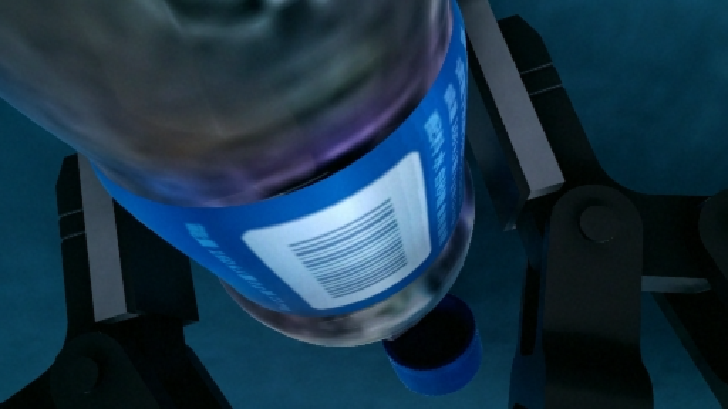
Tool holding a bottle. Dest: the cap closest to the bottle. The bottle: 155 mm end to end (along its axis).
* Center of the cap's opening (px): (427, 328)
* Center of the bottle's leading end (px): (384, 300)
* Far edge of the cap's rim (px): (414, 298)
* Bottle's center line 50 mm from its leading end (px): (347, 225)
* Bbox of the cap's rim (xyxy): [387, 295, 469, 365]
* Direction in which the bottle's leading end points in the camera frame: [0.20, 0.50, 0.84]
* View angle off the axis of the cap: 37.5°
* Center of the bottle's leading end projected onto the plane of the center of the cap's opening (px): (398, 332)
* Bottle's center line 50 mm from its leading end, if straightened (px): (331, 176)

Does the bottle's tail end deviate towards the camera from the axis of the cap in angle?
Yes

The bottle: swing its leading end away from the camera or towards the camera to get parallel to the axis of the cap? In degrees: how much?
Towards, 19.5°

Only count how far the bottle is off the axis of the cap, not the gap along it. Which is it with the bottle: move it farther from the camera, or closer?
Move it closer to the camera, 2.8 mm.

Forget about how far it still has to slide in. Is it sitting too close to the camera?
No
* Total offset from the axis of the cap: 9.8 mm
